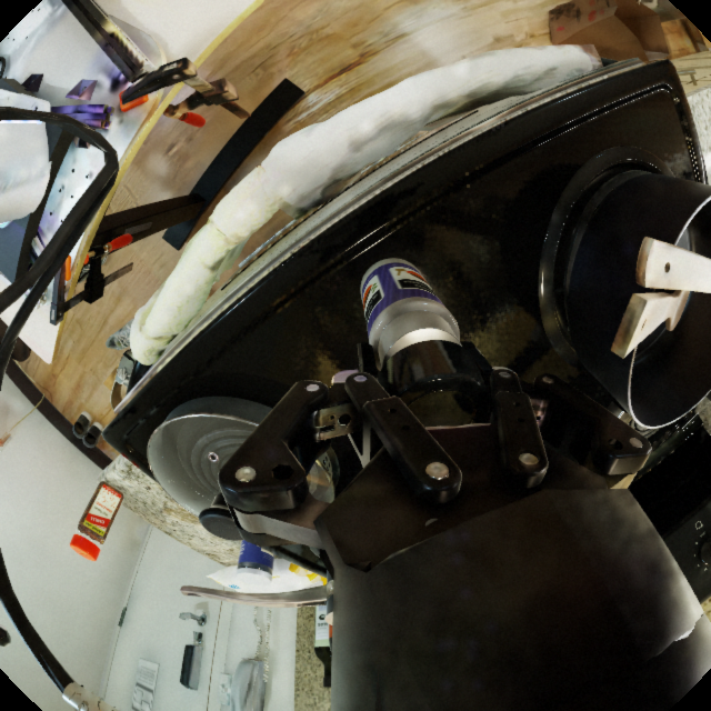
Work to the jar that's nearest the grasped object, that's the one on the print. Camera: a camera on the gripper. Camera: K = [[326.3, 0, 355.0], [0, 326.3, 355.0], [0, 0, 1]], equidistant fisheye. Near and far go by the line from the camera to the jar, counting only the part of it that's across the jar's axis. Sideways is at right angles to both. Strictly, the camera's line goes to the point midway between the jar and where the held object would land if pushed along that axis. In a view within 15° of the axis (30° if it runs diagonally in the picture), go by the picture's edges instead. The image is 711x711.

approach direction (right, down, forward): [-0.04, -0.51, 0.86]
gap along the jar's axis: 7.5 mm
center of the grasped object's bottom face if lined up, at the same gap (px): (428, 375)
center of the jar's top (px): (424, 365)
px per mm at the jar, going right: 2.2
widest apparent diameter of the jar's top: 84 px
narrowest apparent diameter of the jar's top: 68 px
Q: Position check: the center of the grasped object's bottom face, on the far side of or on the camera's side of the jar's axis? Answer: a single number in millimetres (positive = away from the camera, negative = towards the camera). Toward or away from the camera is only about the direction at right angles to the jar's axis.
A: 2.8
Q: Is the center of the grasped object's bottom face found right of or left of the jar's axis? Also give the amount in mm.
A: 1.0 mm left
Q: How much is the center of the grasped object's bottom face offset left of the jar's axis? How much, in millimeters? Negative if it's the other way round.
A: 1.0
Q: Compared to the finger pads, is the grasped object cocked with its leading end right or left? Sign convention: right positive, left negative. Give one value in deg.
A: -1
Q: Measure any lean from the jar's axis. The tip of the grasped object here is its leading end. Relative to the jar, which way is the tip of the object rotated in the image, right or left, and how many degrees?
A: Right, 3 degrees
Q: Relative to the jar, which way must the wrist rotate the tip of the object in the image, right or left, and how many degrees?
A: Left, 3 degrees
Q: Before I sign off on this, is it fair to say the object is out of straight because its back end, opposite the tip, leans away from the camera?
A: Yes
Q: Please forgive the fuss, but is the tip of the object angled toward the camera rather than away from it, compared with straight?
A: Yes
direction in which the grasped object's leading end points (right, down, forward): [-0.03, -0.62, 0.78]
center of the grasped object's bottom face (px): (427, 380)
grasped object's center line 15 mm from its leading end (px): (434, 405)
